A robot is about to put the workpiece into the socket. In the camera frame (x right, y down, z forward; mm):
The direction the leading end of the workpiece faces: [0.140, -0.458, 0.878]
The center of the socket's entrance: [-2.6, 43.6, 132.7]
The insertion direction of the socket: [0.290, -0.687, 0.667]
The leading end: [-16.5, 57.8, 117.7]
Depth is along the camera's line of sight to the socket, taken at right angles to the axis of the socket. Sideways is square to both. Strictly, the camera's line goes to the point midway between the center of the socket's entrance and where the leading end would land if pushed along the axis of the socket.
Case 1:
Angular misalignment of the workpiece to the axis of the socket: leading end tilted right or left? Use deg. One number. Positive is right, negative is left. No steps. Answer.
-4.5

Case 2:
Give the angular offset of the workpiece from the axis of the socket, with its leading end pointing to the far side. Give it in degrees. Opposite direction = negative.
19.4

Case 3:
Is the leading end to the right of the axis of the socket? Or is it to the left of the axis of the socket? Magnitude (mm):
left, 7.4 mm
